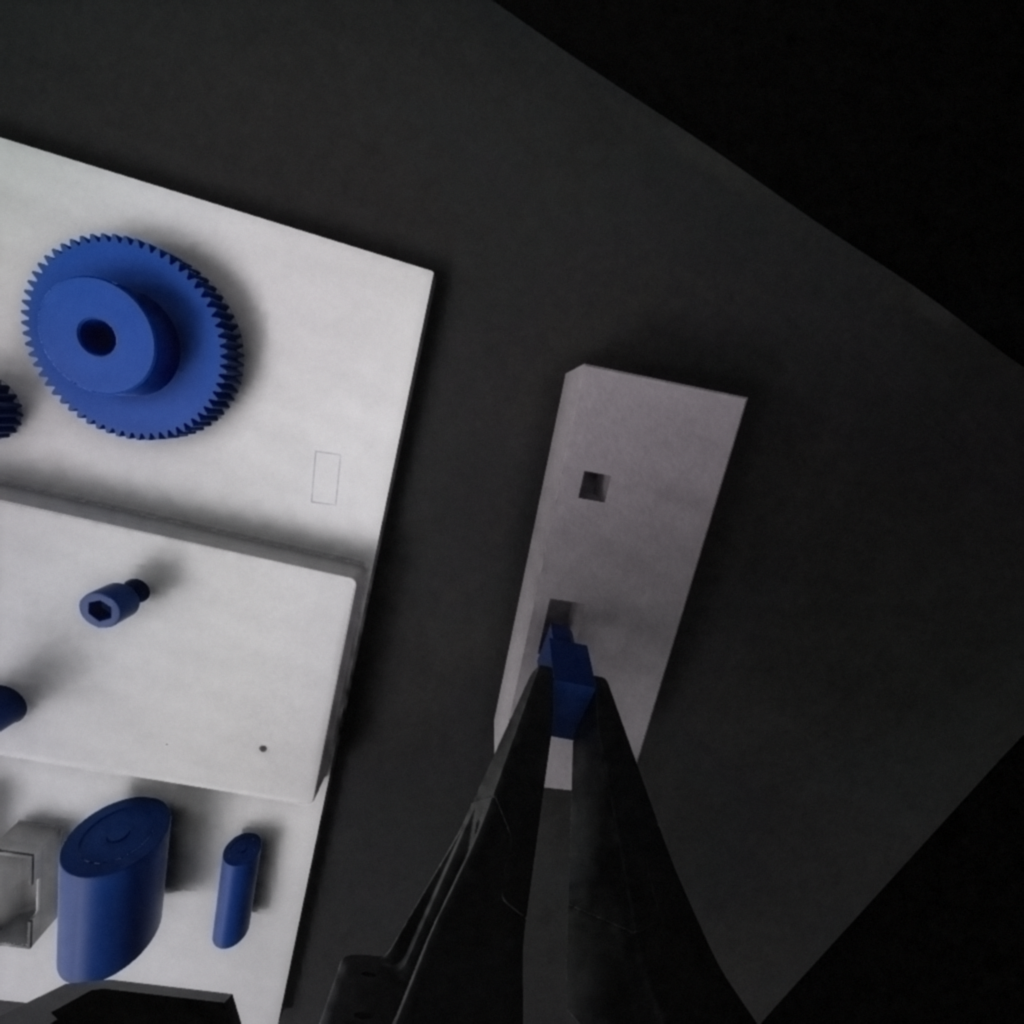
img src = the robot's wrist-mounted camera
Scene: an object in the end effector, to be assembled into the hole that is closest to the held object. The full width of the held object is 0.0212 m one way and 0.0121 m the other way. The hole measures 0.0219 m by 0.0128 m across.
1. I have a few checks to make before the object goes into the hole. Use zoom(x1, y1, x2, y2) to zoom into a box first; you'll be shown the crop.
zoom(450, 550, 660, 760)
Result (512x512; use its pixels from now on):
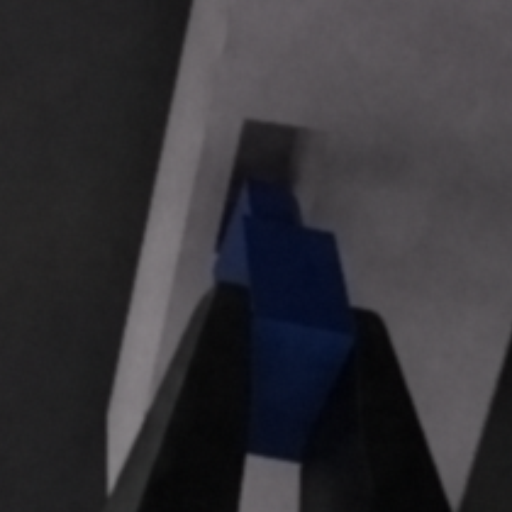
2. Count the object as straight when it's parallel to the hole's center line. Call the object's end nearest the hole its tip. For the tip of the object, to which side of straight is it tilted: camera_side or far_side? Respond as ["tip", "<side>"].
["tip", "camera_side"]
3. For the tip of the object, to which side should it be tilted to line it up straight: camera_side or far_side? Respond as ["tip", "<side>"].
["tip", "far_side"]
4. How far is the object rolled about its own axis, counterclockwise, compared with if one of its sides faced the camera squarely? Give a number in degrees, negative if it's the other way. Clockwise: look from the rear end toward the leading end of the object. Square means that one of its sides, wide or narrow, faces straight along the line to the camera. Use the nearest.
-22.4
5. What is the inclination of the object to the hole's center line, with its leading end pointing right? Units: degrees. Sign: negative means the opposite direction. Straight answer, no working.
6.0
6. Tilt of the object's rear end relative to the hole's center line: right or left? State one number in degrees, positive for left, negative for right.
6.0
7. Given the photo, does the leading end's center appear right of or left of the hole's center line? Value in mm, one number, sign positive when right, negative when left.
-3.5
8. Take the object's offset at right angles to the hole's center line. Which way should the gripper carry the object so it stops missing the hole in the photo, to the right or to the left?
It should carry it to the right.
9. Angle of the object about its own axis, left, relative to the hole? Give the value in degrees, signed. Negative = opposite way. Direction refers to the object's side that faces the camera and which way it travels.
-3.3
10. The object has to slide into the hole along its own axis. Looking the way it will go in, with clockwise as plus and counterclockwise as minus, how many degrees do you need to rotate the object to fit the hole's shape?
-3.3°
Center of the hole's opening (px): (271, 193)
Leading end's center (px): (256, 230)
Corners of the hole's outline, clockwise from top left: (243, 118), (330, 131), (297, 265), (213, 253)
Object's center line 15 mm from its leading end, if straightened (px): (275, 296)
